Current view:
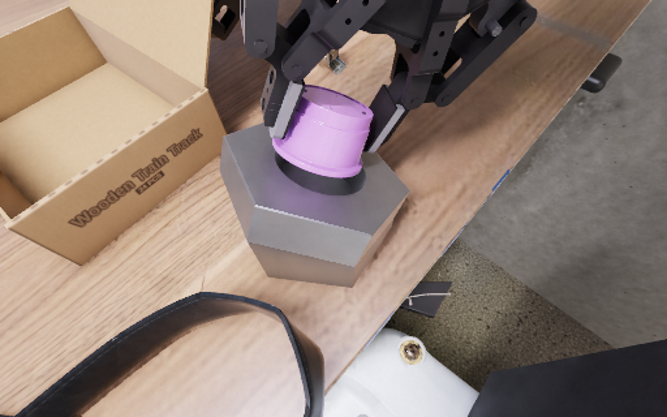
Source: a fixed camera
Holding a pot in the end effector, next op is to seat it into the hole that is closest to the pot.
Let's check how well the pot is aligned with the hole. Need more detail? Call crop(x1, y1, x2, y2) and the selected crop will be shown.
crop(210, 30, 420, 240)
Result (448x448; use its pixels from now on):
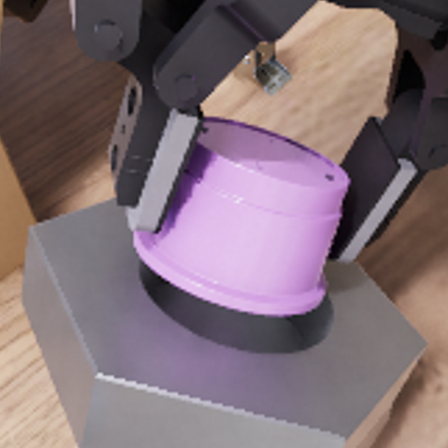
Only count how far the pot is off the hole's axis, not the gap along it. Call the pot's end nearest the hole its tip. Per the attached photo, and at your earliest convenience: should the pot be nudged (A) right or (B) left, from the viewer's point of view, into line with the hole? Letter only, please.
A
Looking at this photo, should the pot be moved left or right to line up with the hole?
It should be moved right.
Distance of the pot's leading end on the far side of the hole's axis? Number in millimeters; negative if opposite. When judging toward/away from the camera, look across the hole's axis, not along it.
+2.8
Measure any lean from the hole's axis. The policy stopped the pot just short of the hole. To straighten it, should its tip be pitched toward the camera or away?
Its tip should be pitched away from the camera.
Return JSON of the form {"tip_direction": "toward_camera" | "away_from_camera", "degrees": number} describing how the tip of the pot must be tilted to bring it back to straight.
{"tip_direction": "away_from_camera", "degrees": 7}
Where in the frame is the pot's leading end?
(230,262)
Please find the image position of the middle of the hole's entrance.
(239,286)
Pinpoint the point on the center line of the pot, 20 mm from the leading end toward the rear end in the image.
(251,199)
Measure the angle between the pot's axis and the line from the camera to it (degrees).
67
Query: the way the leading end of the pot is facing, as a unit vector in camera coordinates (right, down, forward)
[-0.32, 0.79, 0.52]
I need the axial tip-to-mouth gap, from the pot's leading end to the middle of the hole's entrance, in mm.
5.0
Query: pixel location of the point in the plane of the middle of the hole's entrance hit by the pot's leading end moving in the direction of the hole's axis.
(226,276)
